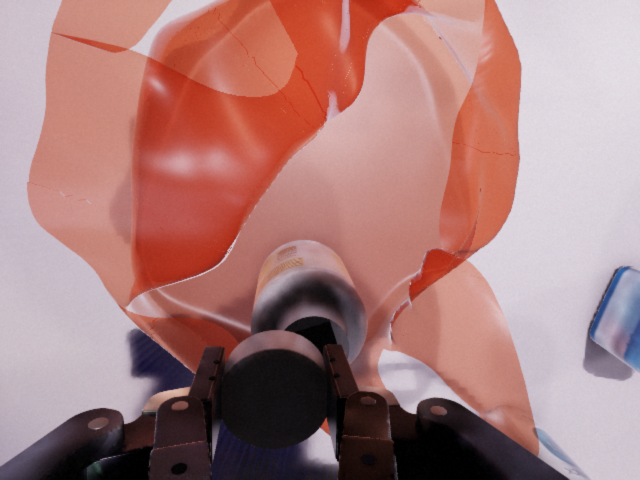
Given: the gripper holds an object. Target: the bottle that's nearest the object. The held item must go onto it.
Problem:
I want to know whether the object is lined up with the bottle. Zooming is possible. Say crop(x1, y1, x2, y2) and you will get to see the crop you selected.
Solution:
crop(120, 260, 340, 480)
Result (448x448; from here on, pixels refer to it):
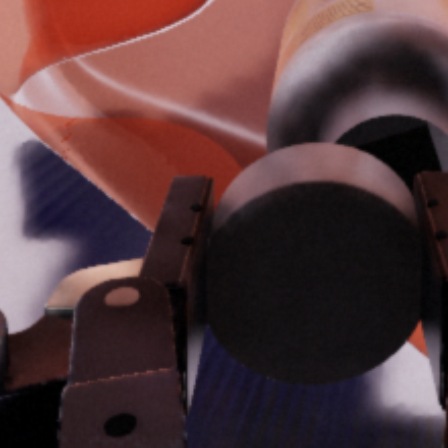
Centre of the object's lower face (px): (316, 240)
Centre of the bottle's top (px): (393, 184)
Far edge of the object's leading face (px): (322, 333)
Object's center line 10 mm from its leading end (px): (316, 271)
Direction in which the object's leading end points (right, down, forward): [-0.09, -0.22, 0.97]
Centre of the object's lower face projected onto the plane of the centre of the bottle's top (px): (318, 193)

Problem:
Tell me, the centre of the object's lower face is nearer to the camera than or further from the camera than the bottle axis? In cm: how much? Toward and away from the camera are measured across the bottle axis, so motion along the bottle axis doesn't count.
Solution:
Further, 0.1 cm
